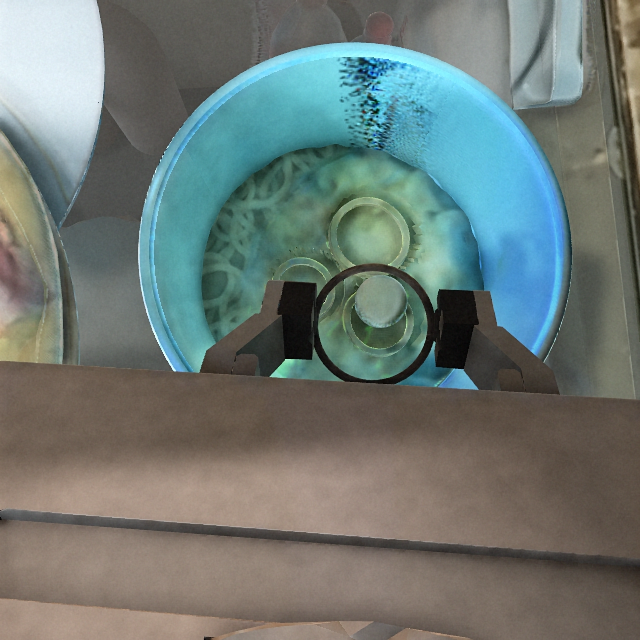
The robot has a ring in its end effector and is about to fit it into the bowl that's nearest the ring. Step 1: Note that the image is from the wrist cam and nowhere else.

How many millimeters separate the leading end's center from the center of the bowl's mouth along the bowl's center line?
Hard to tell from nearly end-on: about 30 to 53 mm. A side view would settle it.
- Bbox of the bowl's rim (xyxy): [151, 54, 561, 455]
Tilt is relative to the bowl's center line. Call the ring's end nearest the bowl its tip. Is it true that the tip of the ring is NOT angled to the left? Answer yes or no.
yes
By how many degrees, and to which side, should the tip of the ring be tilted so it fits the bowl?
6° to the left
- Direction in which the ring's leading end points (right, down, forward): [0.07, -0.04, 1.00]
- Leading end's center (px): (372, 325)
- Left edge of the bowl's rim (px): (150, 244)
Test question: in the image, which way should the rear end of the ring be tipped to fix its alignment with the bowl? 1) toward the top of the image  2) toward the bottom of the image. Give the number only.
1
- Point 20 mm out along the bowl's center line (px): (365, 232)
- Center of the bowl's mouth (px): (358, 246)
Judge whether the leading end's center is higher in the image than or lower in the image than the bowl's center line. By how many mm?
Lower, 34 mm
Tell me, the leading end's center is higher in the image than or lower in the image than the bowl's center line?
Lower
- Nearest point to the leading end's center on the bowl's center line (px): (371, 219)
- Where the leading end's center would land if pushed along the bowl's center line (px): (359, 335)
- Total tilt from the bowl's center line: 11°
